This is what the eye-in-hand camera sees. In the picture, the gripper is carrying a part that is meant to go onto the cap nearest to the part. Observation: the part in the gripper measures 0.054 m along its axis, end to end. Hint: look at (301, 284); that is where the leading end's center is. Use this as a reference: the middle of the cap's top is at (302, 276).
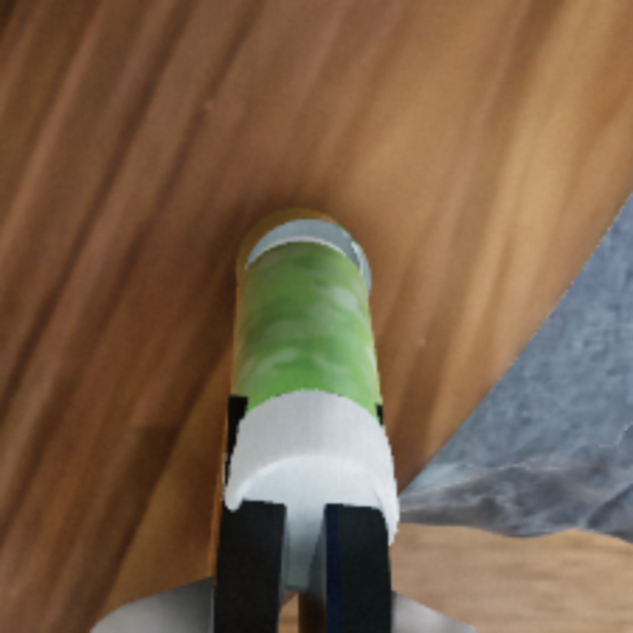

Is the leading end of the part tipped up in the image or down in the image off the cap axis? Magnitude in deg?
17 deg up
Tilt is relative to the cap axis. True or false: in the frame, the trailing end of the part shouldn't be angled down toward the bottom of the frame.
True
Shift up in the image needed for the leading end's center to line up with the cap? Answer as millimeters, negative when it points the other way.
1
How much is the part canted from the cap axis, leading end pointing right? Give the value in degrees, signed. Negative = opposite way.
6
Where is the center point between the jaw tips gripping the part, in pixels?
(300, 457)
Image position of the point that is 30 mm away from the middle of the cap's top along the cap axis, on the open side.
(332, 320)
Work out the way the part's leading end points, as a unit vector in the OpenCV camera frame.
[-0.06, -0.42, 0.90]
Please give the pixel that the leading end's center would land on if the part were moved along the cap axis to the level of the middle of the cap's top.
(298, 279)
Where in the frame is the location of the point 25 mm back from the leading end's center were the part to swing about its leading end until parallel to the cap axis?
(326, 322)
